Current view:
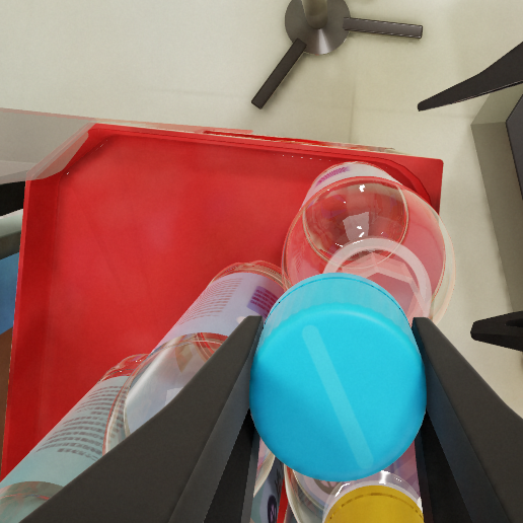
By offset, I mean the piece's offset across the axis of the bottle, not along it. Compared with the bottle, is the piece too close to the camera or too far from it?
Too close
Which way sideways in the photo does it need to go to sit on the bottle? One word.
right
